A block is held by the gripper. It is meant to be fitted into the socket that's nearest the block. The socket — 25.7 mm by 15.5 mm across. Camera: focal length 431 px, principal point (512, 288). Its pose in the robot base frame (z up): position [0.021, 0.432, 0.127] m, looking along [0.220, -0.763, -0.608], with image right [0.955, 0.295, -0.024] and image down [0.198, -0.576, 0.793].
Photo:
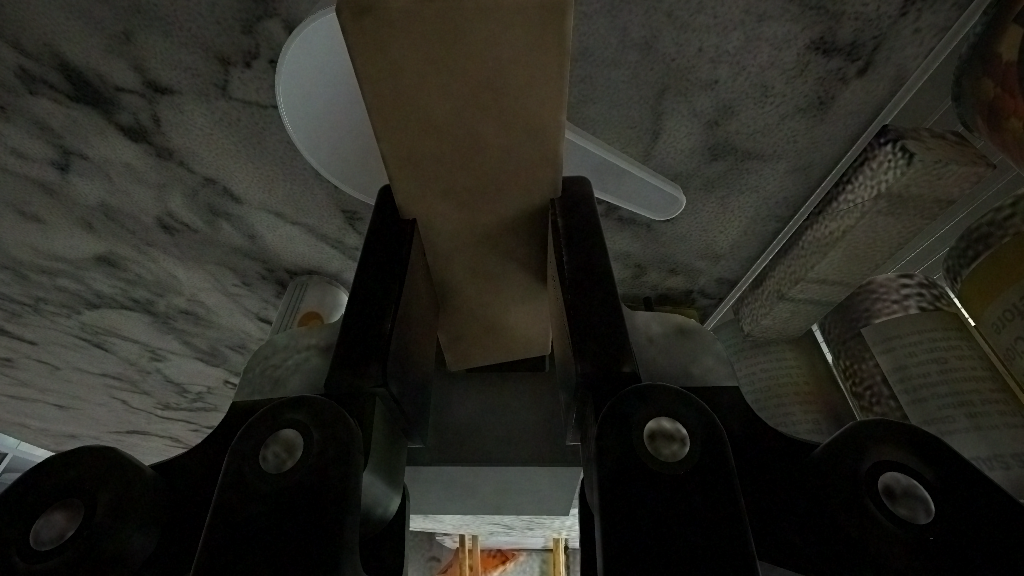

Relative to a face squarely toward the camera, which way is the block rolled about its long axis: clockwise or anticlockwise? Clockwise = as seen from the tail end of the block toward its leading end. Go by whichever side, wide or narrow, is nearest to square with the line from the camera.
Anticlockwise
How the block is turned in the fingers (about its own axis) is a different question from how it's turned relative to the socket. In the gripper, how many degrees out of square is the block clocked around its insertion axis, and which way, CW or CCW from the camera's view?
8° CCW
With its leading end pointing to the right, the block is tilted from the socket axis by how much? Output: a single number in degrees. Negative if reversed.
-1
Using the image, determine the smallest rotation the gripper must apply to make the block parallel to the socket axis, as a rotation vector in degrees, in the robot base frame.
[1, 0, 1]
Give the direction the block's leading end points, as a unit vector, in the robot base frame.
[0.33, -0.94, 0.02]
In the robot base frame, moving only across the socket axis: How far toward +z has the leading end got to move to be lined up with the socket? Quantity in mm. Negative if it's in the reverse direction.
-1.6
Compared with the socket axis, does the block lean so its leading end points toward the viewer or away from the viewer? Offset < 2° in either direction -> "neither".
neither
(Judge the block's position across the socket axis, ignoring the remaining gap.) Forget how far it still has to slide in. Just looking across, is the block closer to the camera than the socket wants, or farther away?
closer
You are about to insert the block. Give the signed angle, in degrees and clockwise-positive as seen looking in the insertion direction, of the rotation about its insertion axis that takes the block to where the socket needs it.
+11°
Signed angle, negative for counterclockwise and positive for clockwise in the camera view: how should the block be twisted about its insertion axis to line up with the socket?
11°
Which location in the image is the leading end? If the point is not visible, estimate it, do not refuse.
(496, 338)
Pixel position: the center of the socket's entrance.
(498, 345)
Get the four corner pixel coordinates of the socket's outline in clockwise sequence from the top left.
(451, 320), (546, 319), (549, 372), (445, 372)
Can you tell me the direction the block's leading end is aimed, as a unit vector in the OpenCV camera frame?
[0.04, 0.62, 0.78]
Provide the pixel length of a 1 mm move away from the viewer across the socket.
3.4
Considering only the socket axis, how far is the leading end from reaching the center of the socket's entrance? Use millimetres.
5.7 mm
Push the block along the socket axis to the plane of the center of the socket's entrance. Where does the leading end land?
(497, 350)
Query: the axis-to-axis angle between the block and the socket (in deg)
1°
